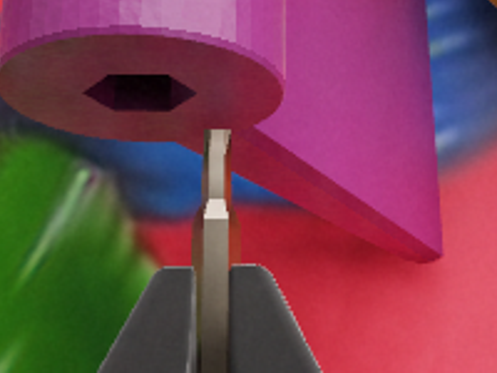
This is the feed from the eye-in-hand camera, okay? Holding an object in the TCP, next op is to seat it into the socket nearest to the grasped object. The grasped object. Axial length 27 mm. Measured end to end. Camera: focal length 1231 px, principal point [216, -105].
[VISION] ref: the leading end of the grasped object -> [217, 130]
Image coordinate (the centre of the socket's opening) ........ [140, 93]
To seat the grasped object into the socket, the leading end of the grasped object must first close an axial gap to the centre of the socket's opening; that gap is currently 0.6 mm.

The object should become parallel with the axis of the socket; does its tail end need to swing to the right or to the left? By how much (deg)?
1° left
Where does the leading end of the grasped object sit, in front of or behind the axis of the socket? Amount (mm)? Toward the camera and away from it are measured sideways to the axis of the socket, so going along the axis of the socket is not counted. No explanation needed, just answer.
7.3 mm behind
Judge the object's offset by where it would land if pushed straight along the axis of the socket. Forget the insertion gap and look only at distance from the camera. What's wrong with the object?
Too far from the camera.
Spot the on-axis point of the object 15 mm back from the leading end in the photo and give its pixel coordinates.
[215, 290]
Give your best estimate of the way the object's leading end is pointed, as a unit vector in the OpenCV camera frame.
[0.01, -0.87, 0.49]
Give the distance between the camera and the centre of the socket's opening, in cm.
11.4 cm
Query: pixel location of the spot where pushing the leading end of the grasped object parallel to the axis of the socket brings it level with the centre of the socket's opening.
[217, 124]
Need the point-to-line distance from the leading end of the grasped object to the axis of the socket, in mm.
10.4
